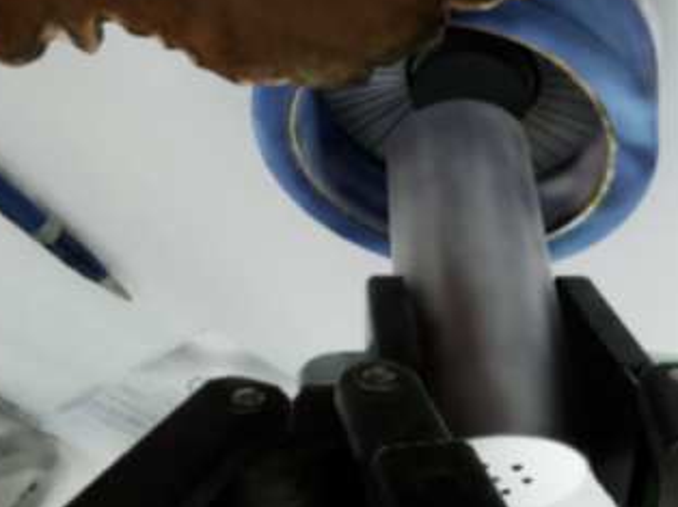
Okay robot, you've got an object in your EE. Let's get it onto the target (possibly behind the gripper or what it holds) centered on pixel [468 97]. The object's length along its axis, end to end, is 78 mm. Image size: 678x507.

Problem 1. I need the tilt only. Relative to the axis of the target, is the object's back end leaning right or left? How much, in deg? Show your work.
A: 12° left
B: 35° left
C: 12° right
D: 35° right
Leading end at (456, 153)
50 mm back along its center line: (478, 338)
If it were straight, that would be at (420, 340)
The difference has a component of 56.0 px right
At about 5.31 px/mm, that's 56.0 / 5.31 = 10.5 mm
Its back end leans asin(10.5 / 50) = 12° that way, so its leading end points left
So: C
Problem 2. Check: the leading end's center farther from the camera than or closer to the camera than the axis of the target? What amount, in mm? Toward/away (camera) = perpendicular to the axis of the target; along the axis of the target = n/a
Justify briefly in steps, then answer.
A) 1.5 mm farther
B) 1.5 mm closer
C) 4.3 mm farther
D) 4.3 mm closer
Leading end at (456, 153), target at (468, 97)
Gap along the axis ≈ 20.2 mm
Pushed straight on, it lands at (468, 93)
Its miss has a component of 4.7 px closer to the camera
Scale that way ≈ 3.12 px/mm
Offset = 4.7 / 3.12 = 1.5 mm
So: B
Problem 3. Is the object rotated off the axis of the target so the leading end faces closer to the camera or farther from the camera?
Farther
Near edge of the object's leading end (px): (465, 99)
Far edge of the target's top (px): (460, 140)
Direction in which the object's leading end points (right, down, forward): [0.00, -0.76, 0.64]
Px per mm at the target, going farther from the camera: 3.1
